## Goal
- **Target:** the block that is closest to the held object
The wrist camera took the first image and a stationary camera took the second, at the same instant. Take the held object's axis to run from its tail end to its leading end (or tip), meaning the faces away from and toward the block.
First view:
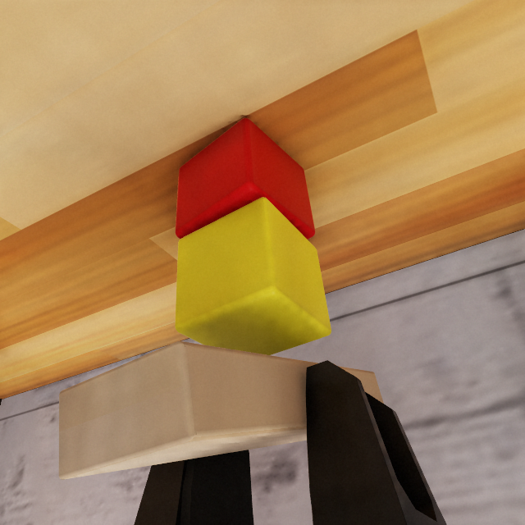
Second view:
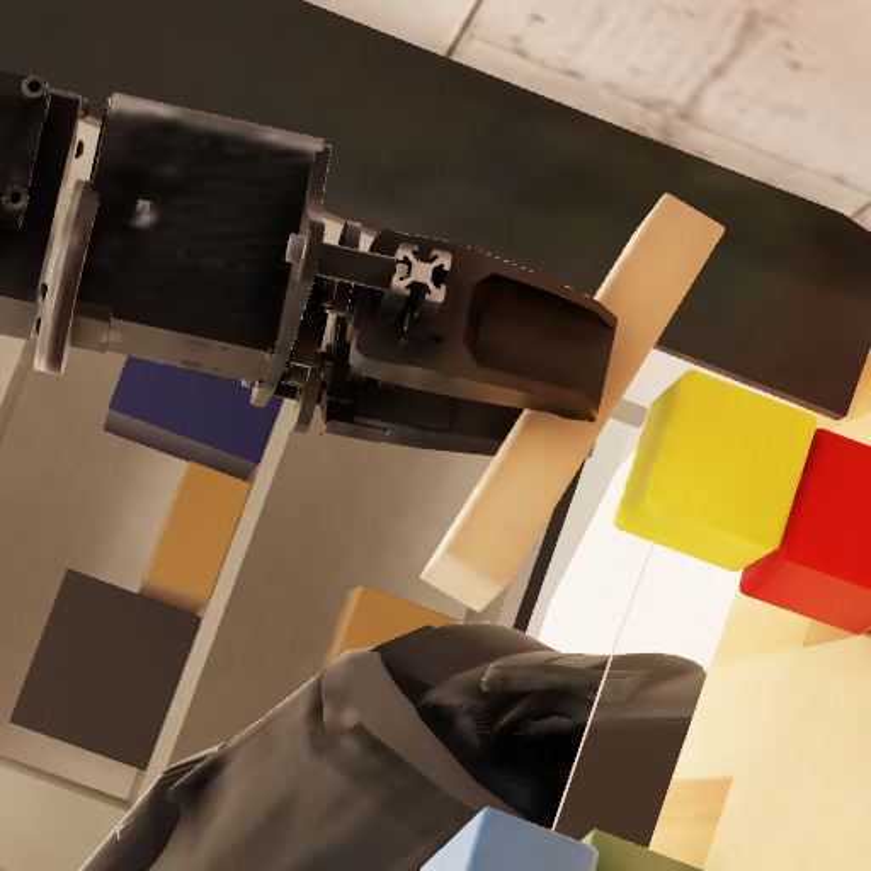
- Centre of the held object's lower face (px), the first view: [259, 378]
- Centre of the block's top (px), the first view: [256, 334]
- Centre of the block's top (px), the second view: [647, 448]
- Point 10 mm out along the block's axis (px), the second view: [602, 431]
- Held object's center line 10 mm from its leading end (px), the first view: [268, 420]
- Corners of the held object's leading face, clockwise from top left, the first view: [56, 391], [179, 338], [374, 370], [294, 395]
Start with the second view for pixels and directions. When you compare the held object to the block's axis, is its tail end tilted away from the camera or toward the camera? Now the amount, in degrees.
Away, 4.8°
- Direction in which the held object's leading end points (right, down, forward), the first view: [-0.21, -0.89, 0.41]
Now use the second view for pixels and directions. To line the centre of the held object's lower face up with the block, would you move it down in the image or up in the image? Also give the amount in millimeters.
Down, 2.0 mm
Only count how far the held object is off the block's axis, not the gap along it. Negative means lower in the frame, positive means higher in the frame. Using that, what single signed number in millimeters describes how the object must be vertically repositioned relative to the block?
-2.0 mm
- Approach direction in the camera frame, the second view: [0.93, 0.35, 0.09]
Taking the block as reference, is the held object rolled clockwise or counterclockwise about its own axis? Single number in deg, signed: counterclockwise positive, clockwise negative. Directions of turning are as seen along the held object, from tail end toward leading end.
0.4
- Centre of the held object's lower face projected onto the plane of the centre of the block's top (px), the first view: [256, 337]
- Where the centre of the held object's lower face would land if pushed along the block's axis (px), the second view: [651, 439]
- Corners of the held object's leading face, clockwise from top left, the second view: [727, 226], [505, 588], [479, 614], [691, 268]
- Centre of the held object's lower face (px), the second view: [602, 420]
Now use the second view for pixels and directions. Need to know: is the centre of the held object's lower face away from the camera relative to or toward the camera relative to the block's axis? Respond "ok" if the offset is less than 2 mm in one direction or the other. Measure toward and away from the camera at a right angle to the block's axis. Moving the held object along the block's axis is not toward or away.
ok
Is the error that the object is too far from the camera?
No
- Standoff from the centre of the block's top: 10.9 mm
